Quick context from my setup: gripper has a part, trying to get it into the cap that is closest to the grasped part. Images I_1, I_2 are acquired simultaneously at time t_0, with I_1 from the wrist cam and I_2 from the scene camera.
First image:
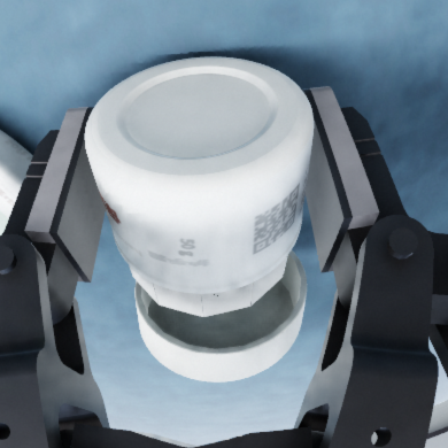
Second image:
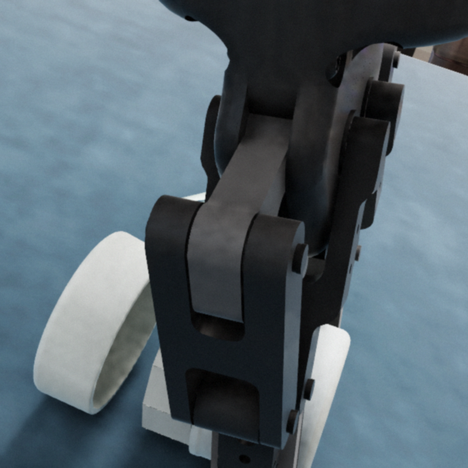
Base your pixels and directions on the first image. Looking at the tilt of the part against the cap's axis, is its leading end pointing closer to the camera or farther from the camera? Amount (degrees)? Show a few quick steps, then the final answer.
Leading end at (209, 245)
30 mm back along its center line: (203, 171)
If it were straight, that would be at (205, 160)
The difference has a component of 9.7 px closer to the camera
At about 2.34 px/mm, that's 9.7 / 2.34 = 4.1 mm
Its rear end leans asin(4.1 / 30) = 8° that way, so its leading end points farther from the camera
=> 8° farther

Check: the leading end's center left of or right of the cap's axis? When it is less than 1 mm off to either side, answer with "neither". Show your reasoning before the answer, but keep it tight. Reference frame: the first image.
Leading end at (209, 245), cap at (220, 281)
Gap along the axis ≈ 12.9 mm
Pushed straight in, it lands at (210, 272)
Its miss has a component of 10.7 px left
Scale that way ≈ 3.3 px/mm
Offset = 10.7 / 3.3 = 3.2 mm
=> Left

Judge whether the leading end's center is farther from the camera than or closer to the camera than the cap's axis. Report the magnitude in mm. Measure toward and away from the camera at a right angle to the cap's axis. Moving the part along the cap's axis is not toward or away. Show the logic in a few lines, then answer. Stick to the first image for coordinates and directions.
The first image: leading end at (209, 245), cap at (220, 281)
The second image: leading end at (174, 356), cap at (134, 335)
Let g be the gap along the axis, d the offset away from the first image's camera, and s the offset to the right in the first image
s ≈ -3.2 mm
In the first image it looks 10.8 mm out along the axis: 0.62 g + 0.78 d + 0.02 s = 10.8
In the second image it looks 13.6 mm out along the axis: 0.98 g + 0.13 d - 0.13 s = 13.6
Solving: g = 13.0 mm, d = 3.6 mm
=> 3.6 mm farther

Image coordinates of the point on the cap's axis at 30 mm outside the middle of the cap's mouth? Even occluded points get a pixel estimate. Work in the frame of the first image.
(220, 208)

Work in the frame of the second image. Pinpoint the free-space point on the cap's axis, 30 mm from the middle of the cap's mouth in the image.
(223, 380)

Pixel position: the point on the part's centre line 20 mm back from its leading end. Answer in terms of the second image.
(235, 378)

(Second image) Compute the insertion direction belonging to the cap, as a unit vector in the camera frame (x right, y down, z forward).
[-0.90, -0.43, 0.12]

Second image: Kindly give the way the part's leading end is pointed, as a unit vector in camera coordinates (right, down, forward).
[-0.93, -0.31, 0.18]

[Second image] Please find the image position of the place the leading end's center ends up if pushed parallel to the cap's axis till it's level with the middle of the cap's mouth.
(137, 337)

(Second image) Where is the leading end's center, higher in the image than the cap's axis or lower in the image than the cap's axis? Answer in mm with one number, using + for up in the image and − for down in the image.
-0.3
